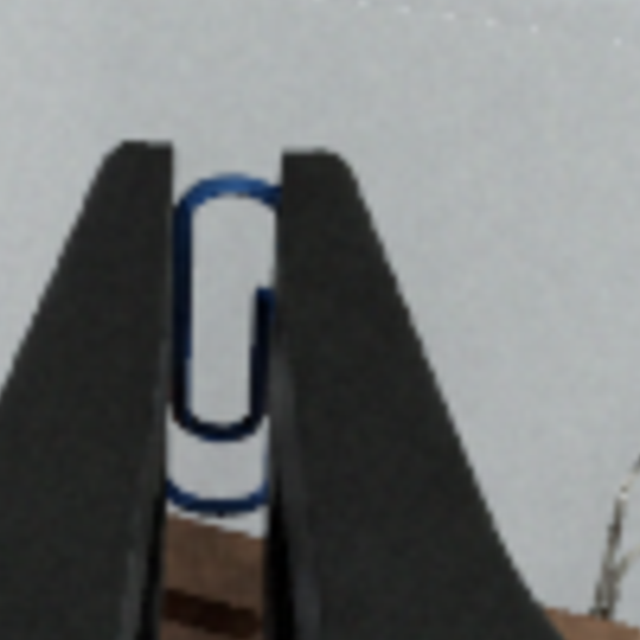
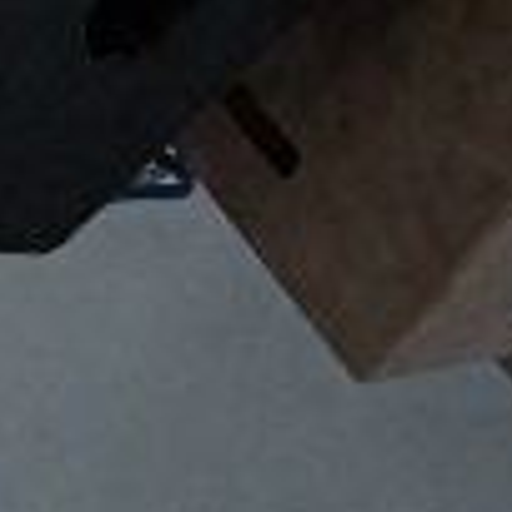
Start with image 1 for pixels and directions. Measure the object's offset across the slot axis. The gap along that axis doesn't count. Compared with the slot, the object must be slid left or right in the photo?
Left
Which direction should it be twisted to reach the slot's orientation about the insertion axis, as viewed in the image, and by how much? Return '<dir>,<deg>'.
clockwise,14
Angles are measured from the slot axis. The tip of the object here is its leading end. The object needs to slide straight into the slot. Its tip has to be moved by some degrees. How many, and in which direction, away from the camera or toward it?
4 degrees, toward the camera.
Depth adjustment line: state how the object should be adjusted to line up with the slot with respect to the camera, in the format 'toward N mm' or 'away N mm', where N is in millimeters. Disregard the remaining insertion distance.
toward 3.9 mm
